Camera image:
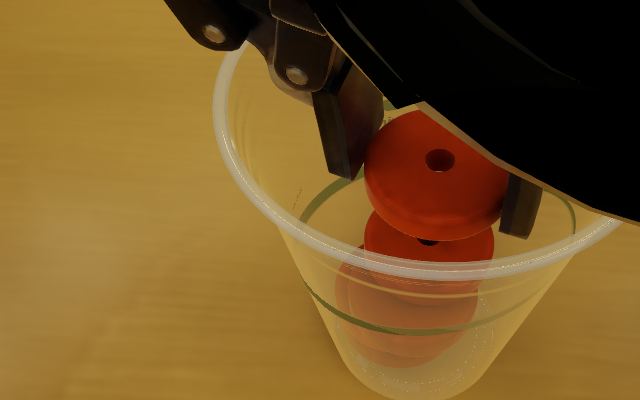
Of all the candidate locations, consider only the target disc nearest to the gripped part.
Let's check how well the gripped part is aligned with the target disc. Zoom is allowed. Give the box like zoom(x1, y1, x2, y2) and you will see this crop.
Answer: zoom(310, 0, 630, 320)
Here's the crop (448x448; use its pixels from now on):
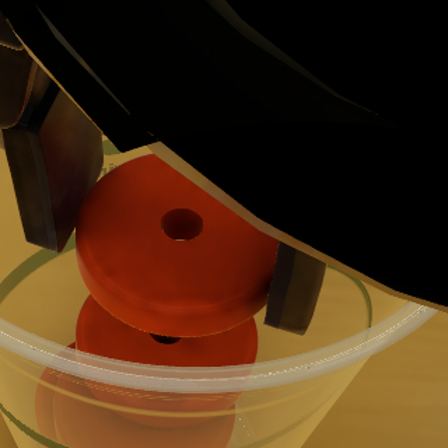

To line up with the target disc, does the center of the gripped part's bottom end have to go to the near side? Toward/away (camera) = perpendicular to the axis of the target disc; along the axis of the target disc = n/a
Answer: No

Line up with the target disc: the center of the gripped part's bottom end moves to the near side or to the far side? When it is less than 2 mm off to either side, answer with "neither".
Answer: Far side

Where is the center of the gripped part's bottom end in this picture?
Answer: (179, 255)

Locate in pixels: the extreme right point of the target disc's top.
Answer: (258, 339)

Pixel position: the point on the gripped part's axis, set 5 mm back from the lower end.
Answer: (180, 238)

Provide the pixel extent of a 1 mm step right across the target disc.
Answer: 4.9

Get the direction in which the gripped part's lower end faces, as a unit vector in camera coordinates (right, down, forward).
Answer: [0.06, 0.60, 0.80]

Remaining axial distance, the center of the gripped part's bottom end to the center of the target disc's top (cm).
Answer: 2.84 cm

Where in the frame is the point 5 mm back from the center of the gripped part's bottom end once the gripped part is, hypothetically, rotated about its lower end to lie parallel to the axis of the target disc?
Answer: (180, 238)

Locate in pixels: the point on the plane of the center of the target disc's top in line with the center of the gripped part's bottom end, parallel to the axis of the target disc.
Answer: (169, 342)
